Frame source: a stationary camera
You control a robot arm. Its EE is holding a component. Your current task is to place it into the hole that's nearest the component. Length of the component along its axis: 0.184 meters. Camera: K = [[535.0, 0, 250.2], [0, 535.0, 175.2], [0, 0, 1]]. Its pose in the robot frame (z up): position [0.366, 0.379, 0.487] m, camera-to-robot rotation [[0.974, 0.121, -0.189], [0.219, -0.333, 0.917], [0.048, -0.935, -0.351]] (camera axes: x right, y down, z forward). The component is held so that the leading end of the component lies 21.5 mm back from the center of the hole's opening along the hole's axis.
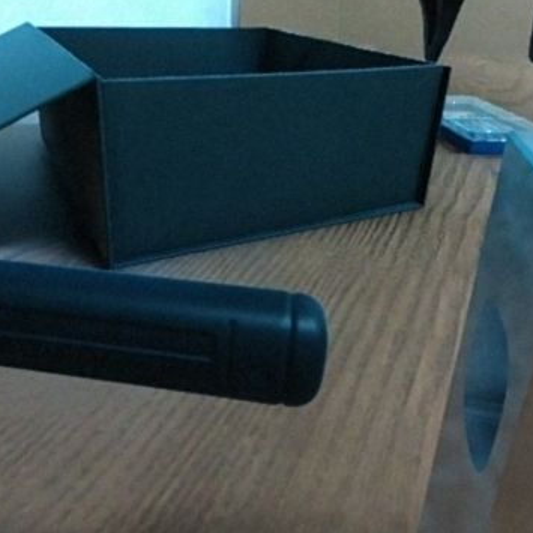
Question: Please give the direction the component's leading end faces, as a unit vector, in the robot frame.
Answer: [0.99, 0.13, -0.03]
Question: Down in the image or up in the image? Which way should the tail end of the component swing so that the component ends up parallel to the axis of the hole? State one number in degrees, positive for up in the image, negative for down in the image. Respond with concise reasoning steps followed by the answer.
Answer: Leading end at [326, 352]
30 mm back along its center line: [123, 327]
If it were straight, that would be at [133, 317]
The difference has a component of 12.0 px down in the image
At about 6.91 px/mm, that's 12.0 / 6.91 = 1.7 mm
Its tail end leans asin(1.7 / 30) = 3° that way, so its leading end points up in the image
Final answer: 3
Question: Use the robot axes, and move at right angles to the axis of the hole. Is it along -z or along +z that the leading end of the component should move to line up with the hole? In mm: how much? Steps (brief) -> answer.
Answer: Move down in the image ≈ 0.2 mm, along [0.00, -0.62, -0.79]
Move farther from the camera ≈ -0.4 mm, along [0.00, 0.79, -0.62]
z: 0.2 × -0.79 + -0.4 × -0.62 = 0.1 mm
Final answer: +z, 0.1 mm
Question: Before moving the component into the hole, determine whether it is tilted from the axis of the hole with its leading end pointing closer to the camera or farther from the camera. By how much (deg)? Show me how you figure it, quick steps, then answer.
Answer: Leading end at [326, 352]
30 mm back along its center line: [123, 327]
If it were straight, that would be at [133, 317]
The difference has a component of 8.8 px closer to the camera
At about 2.39 px/mm, that's 8.8 / 2.39 = 3.7 mm
Its tail end leans asin(3.7 / 30) = 7° that way, so its leading end points farther from the camera
Final answer: Farther, 7°
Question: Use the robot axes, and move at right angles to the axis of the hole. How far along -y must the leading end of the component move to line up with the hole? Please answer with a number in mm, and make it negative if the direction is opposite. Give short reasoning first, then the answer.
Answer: Move down in the image ≈ 0.2 mm, along [0.00, -0.62, -0.79]
Move farther from the camera ≈ -0.4 mm, along [0.00, 0.79, -0.62]
y: 0.2 × -0.62 + -0.4 × 0.79 = -0.4 mm
Final answer: 0.4
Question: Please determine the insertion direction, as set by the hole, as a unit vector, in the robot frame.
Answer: [1.00, 0.00, 0.00]
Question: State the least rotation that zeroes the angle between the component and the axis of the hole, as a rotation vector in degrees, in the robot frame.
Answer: [0, -2, -8]
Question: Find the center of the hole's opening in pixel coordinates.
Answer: [483, 382]
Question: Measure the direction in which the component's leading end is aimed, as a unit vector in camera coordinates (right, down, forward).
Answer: [0.99, 0.10, -0.06]
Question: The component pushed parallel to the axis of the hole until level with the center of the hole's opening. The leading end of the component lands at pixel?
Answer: [482, 381]
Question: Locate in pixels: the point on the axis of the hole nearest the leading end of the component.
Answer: [325, 353]
